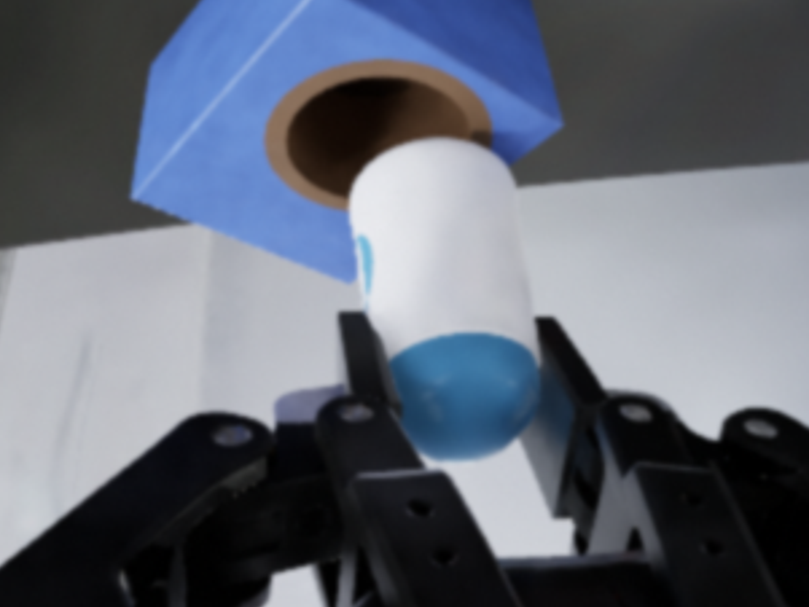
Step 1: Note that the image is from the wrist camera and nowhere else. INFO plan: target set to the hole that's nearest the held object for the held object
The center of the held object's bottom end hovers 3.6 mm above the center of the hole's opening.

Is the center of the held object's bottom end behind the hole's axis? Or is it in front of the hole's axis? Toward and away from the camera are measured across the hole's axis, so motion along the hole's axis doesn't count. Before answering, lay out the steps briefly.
Leading end at [431, 193], hole at [378, 143]
Gap along the axis ≈ 3.6 mm
Pushed straight in, it lands at [430, 179]
Its miss has a component of 40.1 px away from the viewer
Scale that way ≈ 3.22 px/mm
Offset = 40.1 / 3.22 = 12.5 mm
Answer: behind
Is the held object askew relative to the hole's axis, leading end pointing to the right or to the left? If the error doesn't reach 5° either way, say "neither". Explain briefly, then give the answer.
Leading end at [431, 193]
50 mm back along its center line: [460, 400]
If it were straight, that would be at [451, 415]
The difference has a component of 9.4 px to the right
At about 5.71 px/mm, that's 9.4 / 5.71 = 1.6 mm
Its tail end leans asin(1.6 / 50) = 2° that way, so its leading end points to the left
Answer: neither
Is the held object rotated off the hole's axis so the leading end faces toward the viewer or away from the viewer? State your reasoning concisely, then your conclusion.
If it were straight, the held object would be seen about 51° from end-on
It's seen about 46° from end-on
Its tail end leans 51 - 46 = 5° toward the viewer, so its leading end points away from the viewer
Answer: away
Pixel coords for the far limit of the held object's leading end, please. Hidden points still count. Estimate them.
[434, 245]
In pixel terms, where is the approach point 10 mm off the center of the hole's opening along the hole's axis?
[381, 182]
